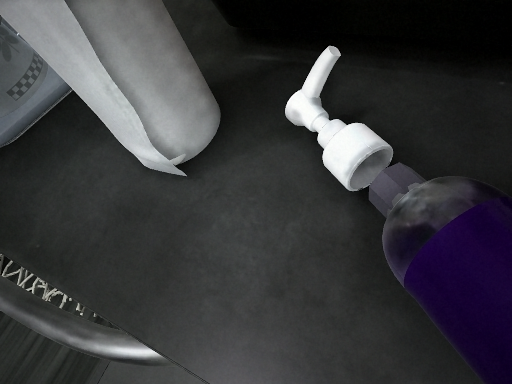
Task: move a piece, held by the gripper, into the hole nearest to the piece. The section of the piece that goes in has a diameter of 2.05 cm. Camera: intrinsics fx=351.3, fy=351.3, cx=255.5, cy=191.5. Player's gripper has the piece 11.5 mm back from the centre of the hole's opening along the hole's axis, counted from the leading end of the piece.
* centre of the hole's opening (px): [370, 169]
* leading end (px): [389, 183]
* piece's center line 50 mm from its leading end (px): [484, 271]
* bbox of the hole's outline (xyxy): [349, 148, 390, 188]
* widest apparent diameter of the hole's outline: 53 px
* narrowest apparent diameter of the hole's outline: 21 px
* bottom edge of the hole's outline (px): [351, 188]
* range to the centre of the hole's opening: 16.9 cm
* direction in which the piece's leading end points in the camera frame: [-0.36, -0.60, 0.71]
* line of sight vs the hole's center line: 66 degrees
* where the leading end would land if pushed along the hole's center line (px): [371, 167]
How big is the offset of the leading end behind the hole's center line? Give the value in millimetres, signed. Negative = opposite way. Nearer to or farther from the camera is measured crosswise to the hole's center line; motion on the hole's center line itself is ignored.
-1.4
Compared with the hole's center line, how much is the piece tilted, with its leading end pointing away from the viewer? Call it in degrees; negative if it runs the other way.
13
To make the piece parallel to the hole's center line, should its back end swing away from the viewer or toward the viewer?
away
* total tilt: 13 degrees
